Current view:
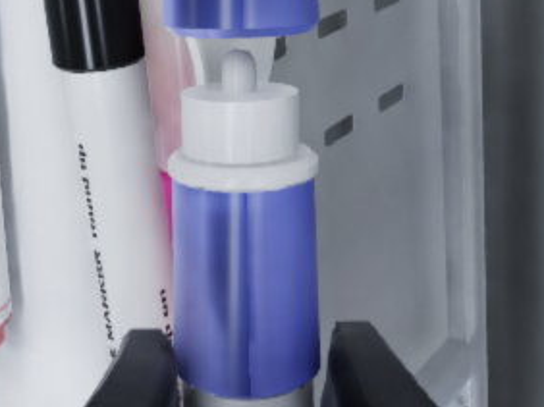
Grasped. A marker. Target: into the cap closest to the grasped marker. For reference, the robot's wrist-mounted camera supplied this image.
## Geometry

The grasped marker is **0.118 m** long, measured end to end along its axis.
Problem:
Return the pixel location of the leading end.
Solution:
(238, 48)
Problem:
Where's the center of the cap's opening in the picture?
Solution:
(241, 31)
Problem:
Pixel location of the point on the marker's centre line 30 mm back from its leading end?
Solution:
(243, 299)
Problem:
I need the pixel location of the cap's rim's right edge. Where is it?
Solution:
(308, 30)
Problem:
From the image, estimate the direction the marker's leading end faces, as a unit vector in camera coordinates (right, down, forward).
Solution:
[-0.03, -0.98, -0.17]
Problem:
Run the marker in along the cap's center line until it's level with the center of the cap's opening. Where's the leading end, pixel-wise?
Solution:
(238, 31)
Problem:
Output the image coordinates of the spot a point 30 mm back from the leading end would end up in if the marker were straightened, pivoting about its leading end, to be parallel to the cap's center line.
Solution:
(244, 303)
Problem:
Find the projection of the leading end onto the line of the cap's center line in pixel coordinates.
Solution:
(242, 49)
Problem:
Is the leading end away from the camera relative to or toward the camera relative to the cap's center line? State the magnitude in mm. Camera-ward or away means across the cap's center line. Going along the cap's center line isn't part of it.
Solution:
Hard to tell from this view: probably between 8 mm toward and 3 mm away. A closer look or another angle would help.
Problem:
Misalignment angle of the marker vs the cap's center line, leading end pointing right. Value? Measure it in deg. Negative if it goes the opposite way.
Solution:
0
